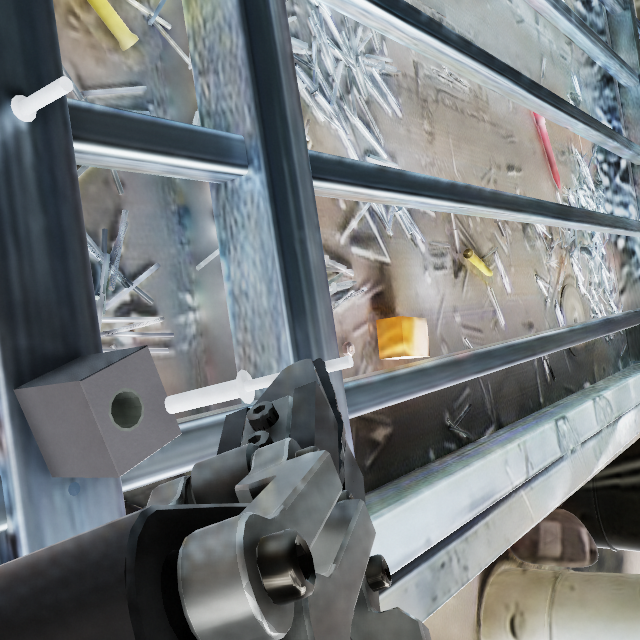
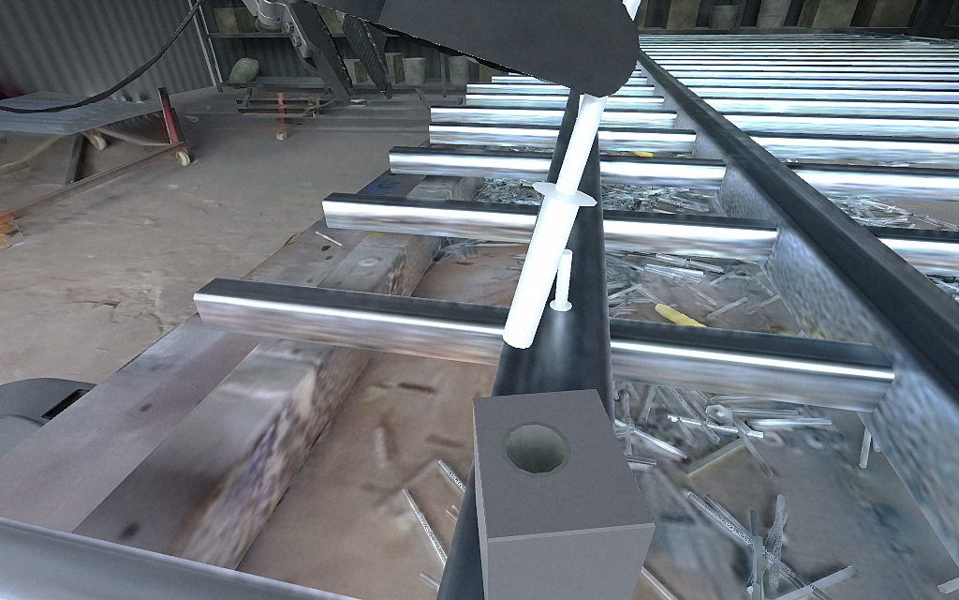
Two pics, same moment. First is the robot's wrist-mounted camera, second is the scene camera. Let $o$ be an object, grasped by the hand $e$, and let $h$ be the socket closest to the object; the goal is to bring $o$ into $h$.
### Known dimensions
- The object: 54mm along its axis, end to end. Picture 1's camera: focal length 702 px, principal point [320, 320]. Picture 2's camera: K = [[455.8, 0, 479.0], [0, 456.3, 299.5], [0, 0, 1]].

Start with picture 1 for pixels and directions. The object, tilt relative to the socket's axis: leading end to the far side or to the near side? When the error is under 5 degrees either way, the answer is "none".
Near side
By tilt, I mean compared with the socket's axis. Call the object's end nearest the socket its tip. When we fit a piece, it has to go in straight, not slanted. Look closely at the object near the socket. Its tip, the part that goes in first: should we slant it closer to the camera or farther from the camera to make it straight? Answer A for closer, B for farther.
B
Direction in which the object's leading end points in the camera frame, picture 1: [-0.89, 0.25, 0.39]
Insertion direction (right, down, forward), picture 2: [0.02, 0.84, 0.54]
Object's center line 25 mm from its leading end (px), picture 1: [248, 385]
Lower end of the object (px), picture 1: [170, 405]
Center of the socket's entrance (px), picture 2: [535, 447]
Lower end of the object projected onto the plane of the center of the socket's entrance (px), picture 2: [513, 441]
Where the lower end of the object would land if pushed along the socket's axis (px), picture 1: [114, 409]
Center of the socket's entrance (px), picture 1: [126, 409]
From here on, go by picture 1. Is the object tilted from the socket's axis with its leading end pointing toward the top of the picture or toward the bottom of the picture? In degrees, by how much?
7.2 degrees down
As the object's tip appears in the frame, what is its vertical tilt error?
Tip tilted down
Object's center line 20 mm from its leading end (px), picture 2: [555, 222]
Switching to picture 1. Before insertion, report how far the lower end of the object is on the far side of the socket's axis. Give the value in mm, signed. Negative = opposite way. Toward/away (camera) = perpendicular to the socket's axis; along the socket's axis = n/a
-4.2
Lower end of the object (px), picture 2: [517, 339]
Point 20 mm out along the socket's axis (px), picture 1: [172, 405]
